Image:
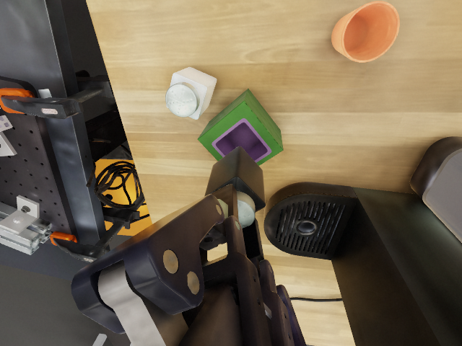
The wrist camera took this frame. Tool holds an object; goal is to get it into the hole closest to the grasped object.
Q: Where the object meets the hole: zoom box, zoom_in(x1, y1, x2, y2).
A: zoom_in(180, 90, 290, 200)
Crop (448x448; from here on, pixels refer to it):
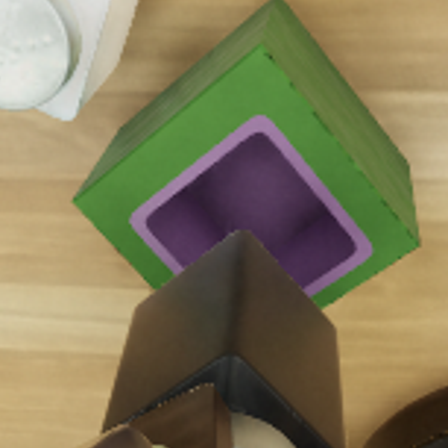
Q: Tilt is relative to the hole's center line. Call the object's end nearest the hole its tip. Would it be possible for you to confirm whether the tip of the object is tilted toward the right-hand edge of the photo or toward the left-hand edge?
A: It is tilted toward the left-hand edge.
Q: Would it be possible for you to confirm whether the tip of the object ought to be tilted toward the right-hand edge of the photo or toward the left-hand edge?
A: It ought to be tilted toward the right-hand edge.
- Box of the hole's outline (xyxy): [140, 126, 361, 331]
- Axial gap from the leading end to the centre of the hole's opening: 27.7 mm
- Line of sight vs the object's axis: 32 deg
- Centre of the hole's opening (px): x=249, y=235
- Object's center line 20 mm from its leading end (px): x=230, y=367
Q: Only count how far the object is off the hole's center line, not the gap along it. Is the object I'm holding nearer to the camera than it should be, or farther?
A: It's farther than it should be.
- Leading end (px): x=235, y=318
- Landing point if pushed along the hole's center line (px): x=246, y=265
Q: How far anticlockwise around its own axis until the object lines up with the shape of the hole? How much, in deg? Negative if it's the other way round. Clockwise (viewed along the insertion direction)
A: 0
